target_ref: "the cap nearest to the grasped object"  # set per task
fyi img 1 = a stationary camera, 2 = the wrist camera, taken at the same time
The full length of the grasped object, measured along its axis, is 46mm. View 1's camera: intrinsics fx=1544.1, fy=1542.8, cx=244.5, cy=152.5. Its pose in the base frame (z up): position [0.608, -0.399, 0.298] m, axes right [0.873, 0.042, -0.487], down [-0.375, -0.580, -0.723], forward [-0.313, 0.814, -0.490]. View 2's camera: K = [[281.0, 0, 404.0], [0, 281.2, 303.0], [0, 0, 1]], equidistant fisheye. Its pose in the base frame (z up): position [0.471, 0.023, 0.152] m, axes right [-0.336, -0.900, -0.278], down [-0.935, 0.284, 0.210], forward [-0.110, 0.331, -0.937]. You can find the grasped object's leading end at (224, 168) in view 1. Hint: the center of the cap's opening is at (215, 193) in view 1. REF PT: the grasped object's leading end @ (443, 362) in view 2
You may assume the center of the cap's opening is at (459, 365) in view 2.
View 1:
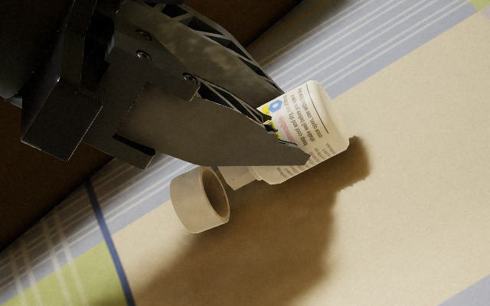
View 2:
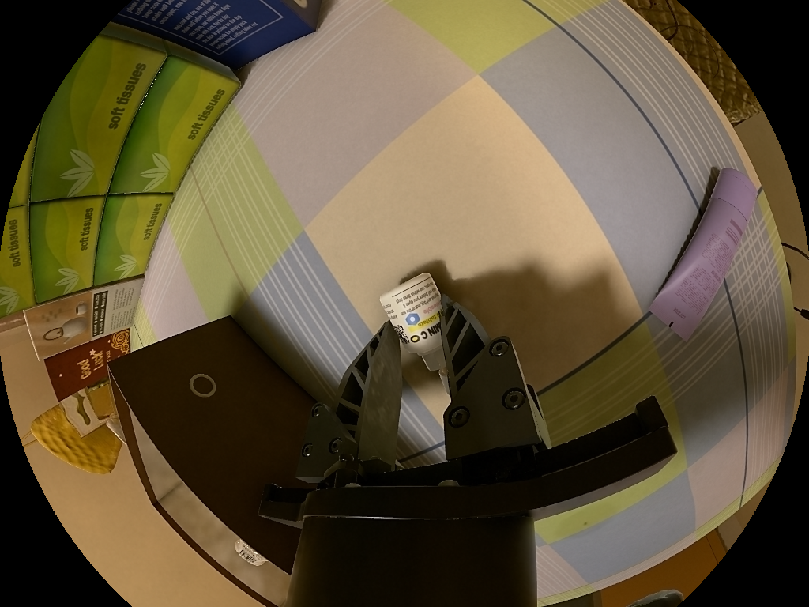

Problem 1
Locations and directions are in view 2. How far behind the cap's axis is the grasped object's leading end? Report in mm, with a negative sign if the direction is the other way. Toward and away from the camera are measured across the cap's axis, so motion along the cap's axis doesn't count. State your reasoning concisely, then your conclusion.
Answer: View 2: leading end at (443, 362), cap at (459, 365)
View 1: leading end at (224, 168), cap at (215, 193)
Let g be the gap along the axis, d the offset away from view 2's camera, and s the offset to the right in view 2
s ≈ -7.6 mm
In view 2 it looks 4.4 mm out along the axis: 0.93 g + 0.37 d + 0.01 s = 4.4
In view 1 it looks -7.1 mm across the axis (down is positive): 0.69 d + 0.73 s = -7.1
Solving: g = 5.7 mm, d = -2.2 mm
Answer: -2.2
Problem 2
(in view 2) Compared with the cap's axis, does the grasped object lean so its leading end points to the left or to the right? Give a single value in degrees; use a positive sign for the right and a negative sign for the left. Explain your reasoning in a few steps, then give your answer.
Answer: Leading end at (443, 362)
30 mm back along its center line: (417, 311)
If it were straight, that would be at (424, 308)
The difference has a component of 8.0 px to the left
At about 1.99 px/mm, that's 8.0 / 1.99 = 4.0 mm
Its rear end leans asin(4.0 / 30) = 8° that way, so its leading end points to the right
Answer: 8
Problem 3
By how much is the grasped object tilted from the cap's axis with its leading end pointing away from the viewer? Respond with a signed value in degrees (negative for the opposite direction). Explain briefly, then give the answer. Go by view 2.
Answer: If it were straight, the grasped object would be seen about 70° from end-on
It's seen about 72° from end-on
Its rear end leans 72 - 70 = 2° away from the viewer, so its leading end points toward the viewer
Answer: -2
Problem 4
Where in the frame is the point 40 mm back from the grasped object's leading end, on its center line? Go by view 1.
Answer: (319, 119)
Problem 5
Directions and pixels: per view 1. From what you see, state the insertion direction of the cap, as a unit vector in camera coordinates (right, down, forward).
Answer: [-0.88, 0.37, 0.31]
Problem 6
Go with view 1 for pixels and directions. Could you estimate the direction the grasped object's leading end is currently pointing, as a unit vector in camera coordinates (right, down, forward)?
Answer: [-0.87, 0.45, 0.20]
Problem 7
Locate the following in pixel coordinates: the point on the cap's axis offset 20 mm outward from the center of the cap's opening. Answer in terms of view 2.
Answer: (448, 331)
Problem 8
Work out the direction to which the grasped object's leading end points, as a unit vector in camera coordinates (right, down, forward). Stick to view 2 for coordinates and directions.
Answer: [0.46, 0.89, 0.07]
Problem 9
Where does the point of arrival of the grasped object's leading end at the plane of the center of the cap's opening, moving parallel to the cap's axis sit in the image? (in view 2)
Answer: (446, 371)
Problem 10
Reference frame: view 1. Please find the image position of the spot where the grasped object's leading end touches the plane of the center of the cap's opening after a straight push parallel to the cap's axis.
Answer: (210, 174)
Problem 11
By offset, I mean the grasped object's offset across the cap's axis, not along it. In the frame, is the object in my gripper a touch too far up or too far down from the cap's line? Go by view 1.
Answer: up
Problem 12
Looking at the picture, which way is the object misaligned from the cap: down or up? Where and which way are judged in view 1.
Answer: Up
